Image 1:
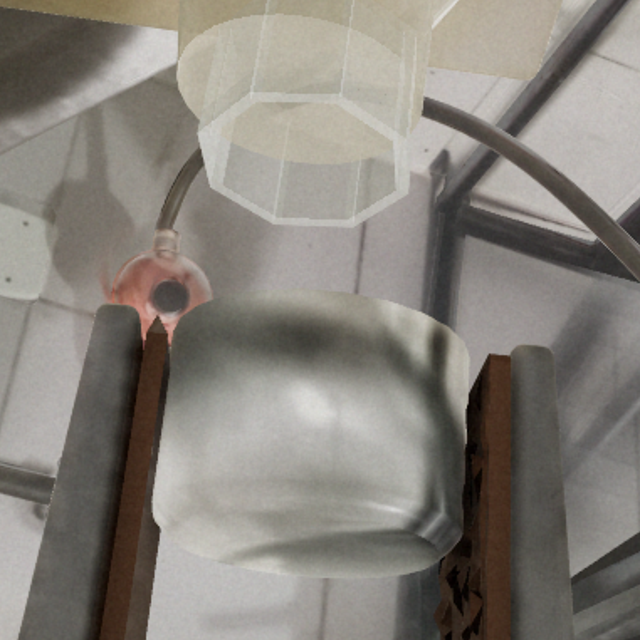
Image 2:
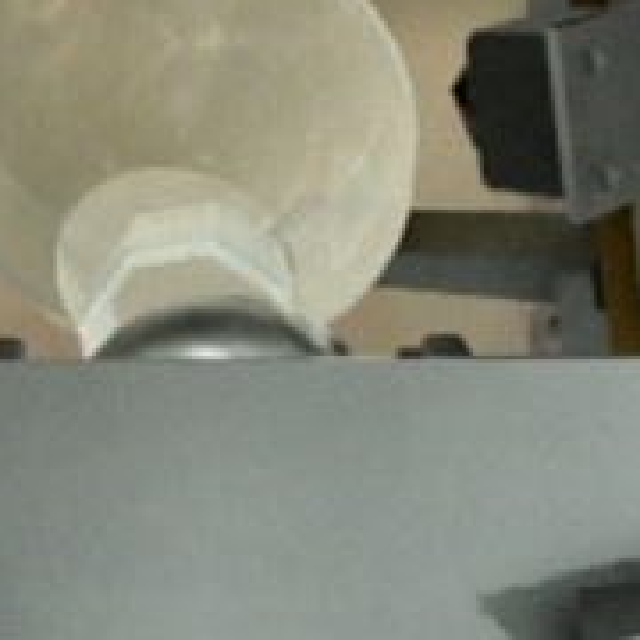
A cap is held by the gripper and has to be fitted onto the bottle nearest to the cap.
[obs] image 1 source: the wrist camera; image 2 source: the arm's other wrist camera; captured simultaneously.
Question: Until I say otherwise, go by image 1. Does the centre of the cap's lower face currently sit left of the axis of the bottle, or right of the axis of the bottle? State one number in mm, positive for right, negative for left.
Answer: 4.0
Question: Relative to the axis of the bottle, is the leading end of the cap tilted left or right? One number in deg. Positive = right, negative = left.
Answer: -1
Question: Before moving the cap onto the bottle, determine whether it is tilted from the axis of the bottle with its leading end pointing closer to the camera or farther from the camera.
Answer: Closer
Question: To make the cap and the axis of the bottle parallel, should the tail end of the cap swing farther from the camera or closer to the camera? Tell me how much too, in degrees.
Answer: 9° closer
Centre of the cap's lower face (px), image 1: (320, 352)
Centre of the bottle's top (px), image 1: (305, 164)
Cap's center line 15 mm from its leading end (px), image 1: (307, 495)
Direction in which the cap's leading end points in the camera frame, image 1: [0.09, -0.90, 0.42]
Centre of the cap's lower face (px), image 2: (225, 444)
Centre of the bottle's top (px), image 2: (190, 351)
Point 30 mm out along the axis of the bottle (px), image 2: (178, 473)
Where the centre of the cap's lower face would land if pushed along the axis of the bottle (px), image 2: (228, 350)
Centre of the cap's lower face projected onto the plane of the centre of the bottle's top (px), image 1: (341, 168)
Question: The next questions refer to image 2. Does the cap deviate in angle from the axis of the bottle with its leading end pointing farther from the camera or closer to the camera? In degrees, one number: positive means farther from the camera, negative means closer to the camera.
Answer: -9
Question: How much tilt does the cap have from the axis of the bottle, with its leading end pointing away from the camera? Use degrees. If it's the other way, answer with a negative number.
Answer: -9
